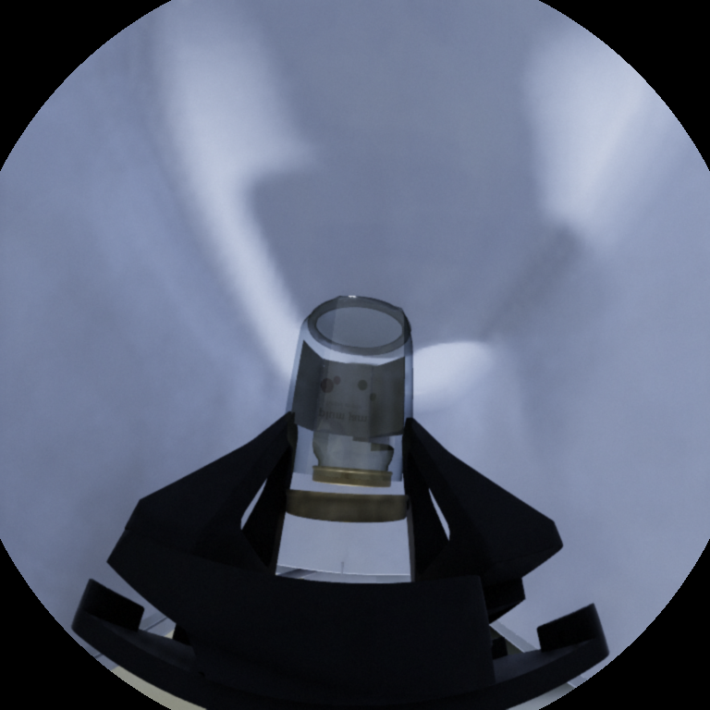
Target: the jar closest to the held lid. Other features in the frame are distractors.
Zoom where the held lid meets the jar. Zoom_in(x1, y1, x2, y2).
zoom_in(220, 390, 430, 600)
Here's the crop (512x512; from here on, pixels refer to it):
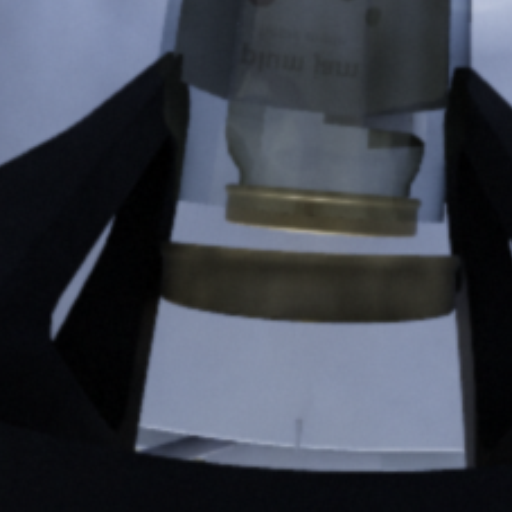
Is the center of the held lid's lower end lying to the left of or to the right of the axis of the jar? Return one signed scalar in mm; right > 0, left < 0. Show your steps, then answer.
Leading end at x=309, y=253, jar at x=308, y=215
Gap along the axis ≈ 6.4 mm
Pushed straight on, it lands at x=313, y=215
Its miss has a component of 4.8 px right
Scale that way ≈ 6.36 px/mm
Offset = 4.8 / 6.36 = 0.8 mm
So: 0.8
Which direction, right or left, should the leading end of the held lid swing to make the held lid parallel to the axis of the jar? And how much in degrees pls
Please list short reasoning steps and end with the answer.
Leading end at x=309, y=253
10 mm back along its center line: x=307, y=313
If it were straight, that would be at x=304, y=312
The difference has a component of 2.2 px right
At about 6.28 px/mm, that's 2.2 / 6.28 = 0.4 mm
Its rear end leans asin(0.4 / 10) = 2° that way, so its leading end points left
So: right, 2°
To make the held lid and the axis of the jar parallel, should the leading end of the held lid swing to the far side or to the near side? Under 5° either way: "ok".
ok
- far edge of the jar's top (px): x=308, y=215
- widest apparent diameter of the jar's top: 270 px
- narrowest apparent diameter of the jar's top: 4 px
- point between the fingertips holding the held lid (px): x=318, y=88
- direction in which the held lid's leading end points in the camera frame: [0.04, -0.87, 0.49]
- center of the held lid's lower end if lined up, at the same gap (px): x=304, y=255
